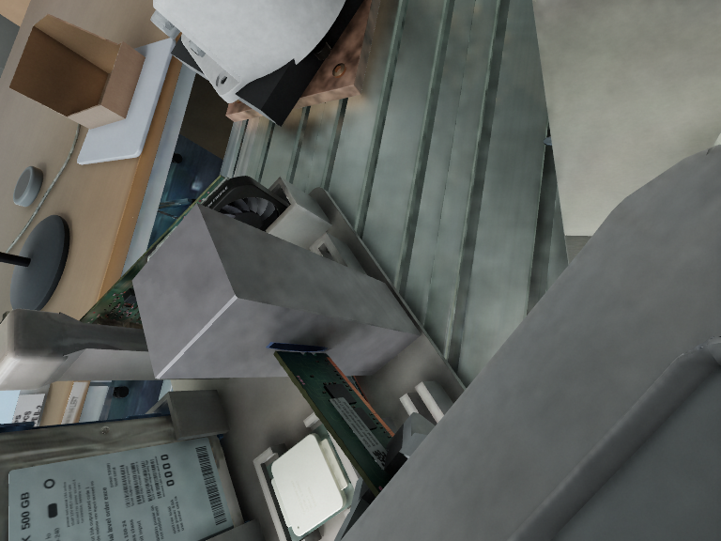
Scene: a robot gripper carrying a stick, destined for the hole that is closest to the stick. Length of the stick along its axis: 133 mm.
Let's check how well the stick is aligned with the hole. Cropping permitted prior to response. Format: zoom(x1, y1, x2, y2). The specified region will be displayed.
zoom(240, 300, 470, 530)
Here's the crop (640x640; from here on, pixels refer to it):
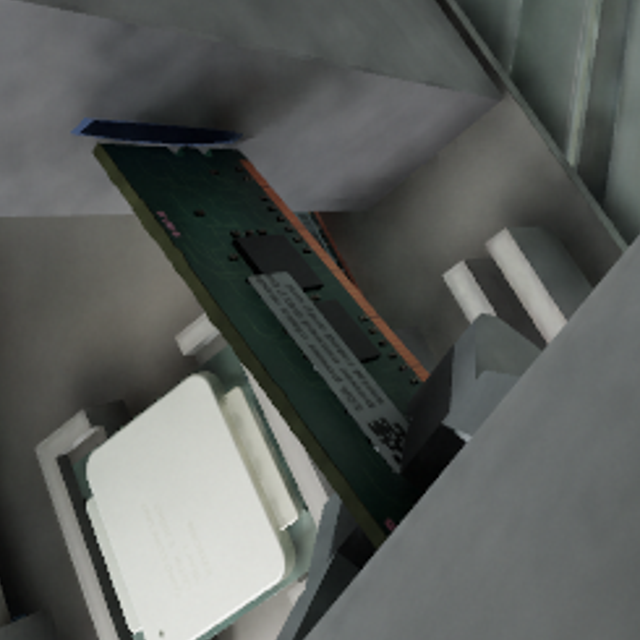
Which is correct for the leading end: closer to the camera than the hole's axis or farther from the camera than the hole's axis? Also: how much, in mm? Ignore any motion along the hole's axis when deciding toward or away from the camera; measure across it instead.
Farther, 4 mm
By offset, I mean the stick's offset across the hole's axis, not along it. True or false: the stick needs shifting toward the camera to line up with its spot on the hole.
True
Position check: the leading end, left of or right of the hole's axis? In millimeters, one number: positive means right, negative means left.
0
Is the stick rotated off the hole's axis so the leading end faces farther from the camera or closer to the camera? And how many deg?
Farther, 8°
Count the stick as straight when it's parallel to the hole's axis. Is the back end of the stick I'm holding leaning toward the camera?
Yes.
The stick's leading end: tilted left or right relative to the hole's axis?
Left
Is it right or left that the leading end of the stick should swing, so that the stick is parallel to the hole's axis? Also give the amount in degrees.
Right, 10°
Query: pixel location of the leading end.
(171, 149)
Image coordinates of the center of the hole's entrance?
(164, 134)
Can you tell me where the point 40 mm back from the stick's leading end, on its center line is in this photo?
(344, 370)
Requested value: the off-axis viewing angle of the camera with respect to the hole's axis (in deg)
66°
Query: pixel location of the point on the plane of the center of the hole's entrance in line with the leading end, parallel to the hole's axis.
(169, 144)
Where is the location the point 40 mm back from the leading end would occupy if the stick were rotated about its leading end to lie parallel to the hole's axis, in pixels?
(300, 414)
